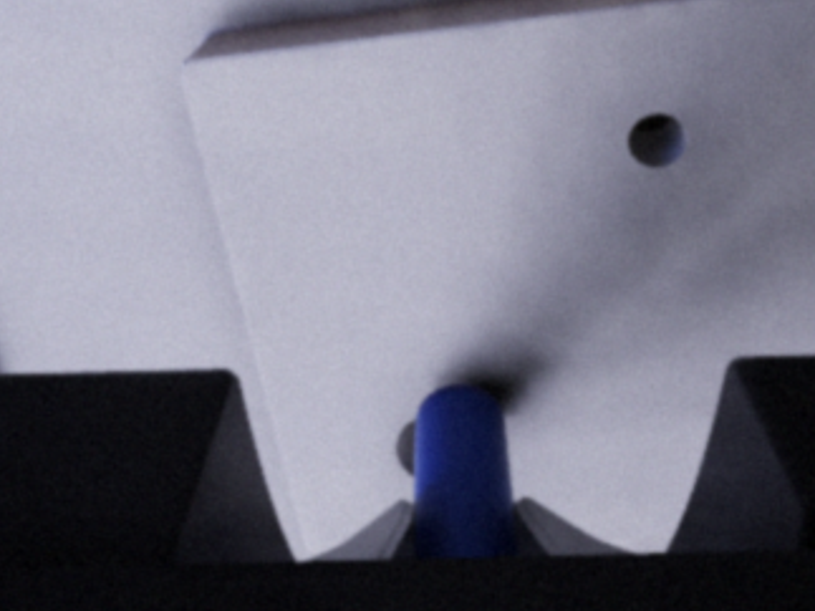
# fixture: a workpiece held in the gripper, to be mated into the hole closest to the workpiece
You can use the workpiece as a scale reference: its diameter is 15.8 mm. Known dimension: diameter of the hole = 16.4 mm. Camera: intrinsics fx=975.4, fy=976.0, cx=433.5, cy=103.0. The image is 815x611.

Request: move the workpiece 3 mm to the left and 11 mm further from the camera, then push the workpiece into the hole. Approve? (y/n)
No. Swing the workpiece's rear end 5 degrees to the left and 3 degrees further from the camera, pivoting on its leading end. Then make that move, and push it straight in.
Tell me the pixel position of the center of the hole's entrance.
(441, 451)
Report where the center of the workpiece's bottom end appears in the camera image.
(460, 419)
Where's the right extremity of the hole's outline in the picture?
(486, 456)
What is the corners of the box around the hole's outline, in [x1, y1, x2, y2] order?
[397, 414, 486, 486]
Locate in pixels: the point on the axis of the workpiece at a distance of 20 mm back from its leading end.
(463, 500)
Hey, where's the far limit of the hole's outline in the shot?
(438, 486)
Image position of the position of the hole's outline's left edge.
(396, 445)
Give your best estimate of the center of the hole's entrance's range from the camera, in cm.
19.3 cm
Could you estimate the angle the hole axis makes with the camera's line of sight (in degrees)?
42
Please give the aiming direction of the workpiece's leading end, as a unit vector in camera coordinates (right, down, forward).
[0.00, -0.33, 0.94]
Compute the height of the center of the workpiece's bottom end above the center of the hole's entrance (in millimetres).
4
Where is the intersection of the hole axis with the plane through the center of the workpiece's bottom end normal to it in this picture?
(439, 466)
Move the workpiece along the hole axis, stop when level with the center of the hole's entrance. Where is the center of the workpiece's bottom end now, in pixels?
(461, 405)
